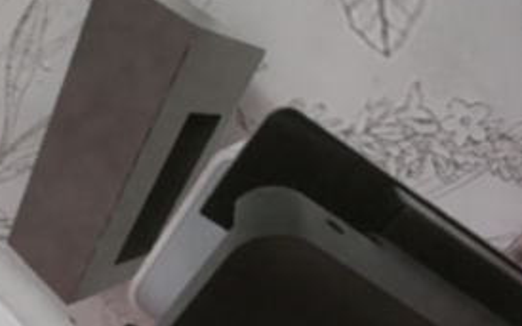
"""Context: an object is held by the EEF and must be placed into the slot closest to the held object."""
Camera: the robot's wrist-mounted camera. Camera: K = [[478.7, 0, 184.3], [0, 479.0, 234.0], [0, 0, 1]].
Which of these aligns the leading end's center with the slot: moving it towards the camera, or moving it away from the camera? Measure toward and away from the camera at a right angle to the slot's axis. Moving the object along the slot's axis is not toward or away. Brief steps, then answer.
Leading end at (179, 217), slot at (166, 193)
Gap along the axis ≈ 18.0 mm
Pushed straight in, it lands at (142, 186)
Its miss has a component of 22.9 px towards the camera
Scale that way ≈ 1.23 px/mm
Offset = 22.9 / 1.23 = 18.6 mm
=> Away

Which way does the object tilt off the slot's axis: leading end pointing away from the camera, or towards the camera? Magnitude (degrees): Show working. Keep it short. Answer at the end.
If it were straight, the object would be seen about 68° from end-on
It's seen about 81° from end-on
Its back end leans 81 - 68 = 13° away from the camera, so its leading end points towards the camera
=> Towards, 13°
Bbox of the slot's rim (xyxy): [112, 112, 223, 266]
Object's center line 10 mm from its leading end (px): (203, 236)
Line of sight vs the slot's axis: 65°
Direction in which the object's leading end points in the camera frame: [-0.78, -0.61, 0.12]
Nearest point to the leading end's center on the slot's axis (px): (200, 221)
